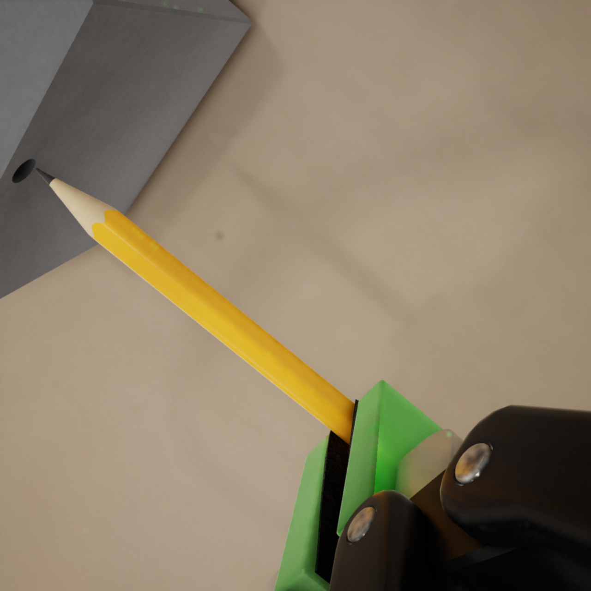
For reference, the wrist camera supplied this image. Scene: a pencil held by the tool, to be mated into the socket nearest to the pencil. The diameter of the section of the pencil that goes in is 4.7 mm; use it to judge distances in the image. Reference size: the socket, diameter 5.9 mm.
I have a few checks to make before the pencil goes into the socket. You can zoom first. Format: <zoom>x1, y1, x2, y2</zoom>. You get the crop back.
<zoom>0, 100, 170, 270</zoom>
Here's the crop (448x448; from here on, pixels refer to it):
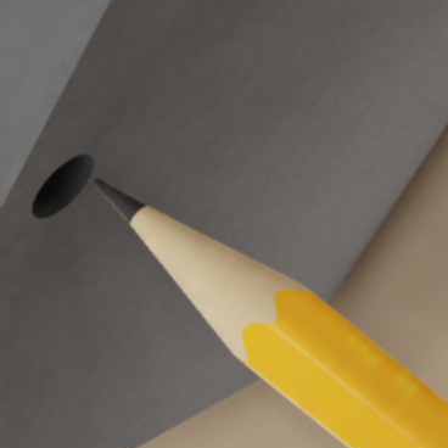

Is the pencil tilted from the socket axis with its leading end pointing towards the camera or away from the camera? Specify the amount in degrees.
towards, 1°

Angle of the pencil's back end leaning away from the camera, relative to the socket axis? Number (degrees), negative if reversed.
+1

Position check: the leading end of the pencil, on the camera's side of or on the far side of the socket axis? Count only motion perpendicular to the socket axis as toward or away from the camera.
camera's side

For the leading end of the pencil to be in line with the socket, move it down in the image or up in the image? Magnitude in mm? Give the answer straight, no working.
down, 1.8 mm

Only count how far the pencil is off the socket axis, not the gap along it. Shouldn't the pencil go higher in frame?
No

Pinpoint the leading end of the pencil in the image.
(93, 178)

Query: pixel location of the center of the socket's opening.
(63, 186)

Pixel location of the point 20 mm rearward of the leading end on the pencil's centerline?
(320, 362)

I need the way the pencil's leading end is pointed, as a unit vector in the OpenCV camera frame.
[-0.77, -0.63, -0.09]

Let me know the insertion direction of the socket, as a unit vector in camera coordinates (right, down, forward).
[-0.76, -0.64, -0.07]

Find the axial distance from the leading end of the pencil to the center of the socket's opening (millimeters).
2.6 mm

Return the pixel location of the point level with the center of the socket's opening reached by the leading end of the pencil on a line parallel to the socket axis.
(63, 153)

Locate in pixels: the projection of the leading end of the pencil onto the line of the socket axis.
(92, 210)
